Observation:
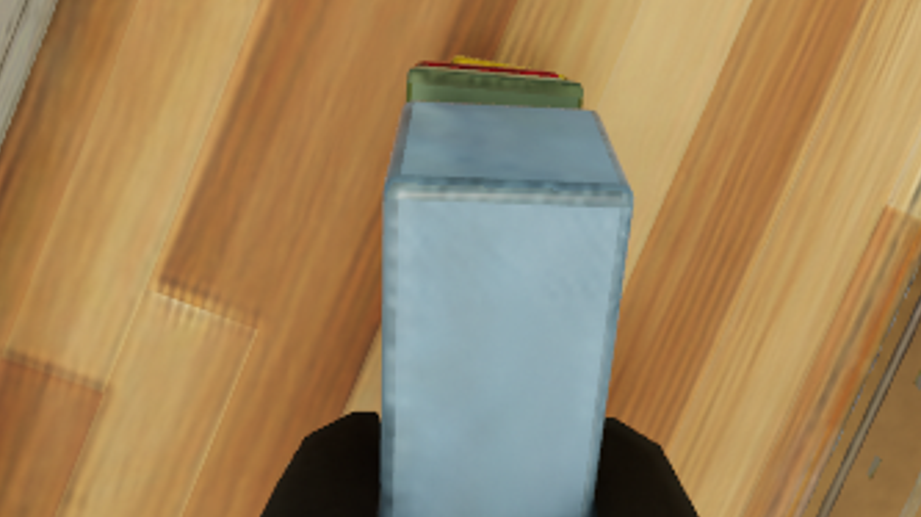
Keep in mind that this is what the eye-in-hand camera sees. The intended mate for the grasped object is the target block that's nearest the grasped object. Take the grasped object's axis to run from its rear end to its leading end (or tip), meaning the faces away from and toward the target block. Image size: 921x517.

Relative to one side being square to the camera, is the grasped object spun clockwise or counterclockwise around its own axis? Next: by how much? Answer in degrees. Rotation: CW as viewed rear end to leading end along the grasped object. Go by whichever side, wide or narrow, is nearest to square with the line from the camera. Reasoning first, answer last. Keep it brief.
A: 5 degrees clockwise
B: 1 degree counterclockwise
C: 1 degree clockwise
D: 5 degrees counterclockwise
Across its leading end, its midline runs from [398, 279] to [580, 284]
Square to the camera, that would run from [398, 286] to [580, 277]
So it's rolled about 5° clockwise
Answer: A
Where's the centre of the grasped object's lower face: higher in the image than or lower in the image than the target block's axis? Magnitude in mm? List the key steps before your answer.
Leading end at [490, 282], target block at [483, 254]
Gap along the axis ≈ 10.9 mm
Pushed straight on, it lands at [487, 265]
Its miss has a component of 11.0 px down in the image
Scale that way ≈ 5.77 px/mm
Offset = 11.0 / 5.77 = 1.9 mm
Answer: 1.9 mm lower
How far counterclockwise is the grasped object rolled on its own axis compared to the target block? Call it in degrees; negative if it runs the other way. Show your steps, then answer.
Across its leading end, its midline runs from [398, 279] to [580, 284]
Matched to the target block, that would run from [398, 277] to [580, 287]
So it's rolled about 2° counterclockwise
Answer: +2
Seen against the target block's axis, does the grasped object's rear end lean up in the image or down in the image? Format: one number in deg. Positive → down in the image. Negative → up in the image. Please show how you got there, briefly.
Leading end at [490, 282]
20 mm back along its center line: [493, 361]
If it were straight, that would be at [496, 322]
The difference has a component of 41.1 px down in the image
At about 7.24 px/mm, that's 41.1 / 7.24 = 5.7 mm
Its rear end leans asin(5.7 / 20) = 17° that way, so its leading end points up in the image
Answer: +17
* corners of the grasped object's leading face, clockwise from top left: [401, 96], [600, 106], [563, 434], [395, 432]
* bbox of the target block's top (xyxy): [381, 69, 587, 427]
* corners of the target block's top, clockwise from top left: [406, 69], [587, 84], [555, 427], [381, 420]
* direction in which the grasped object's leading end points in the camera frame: [-0.08, -0.39, 0.92]
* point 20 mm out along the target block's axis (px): [487, 286]
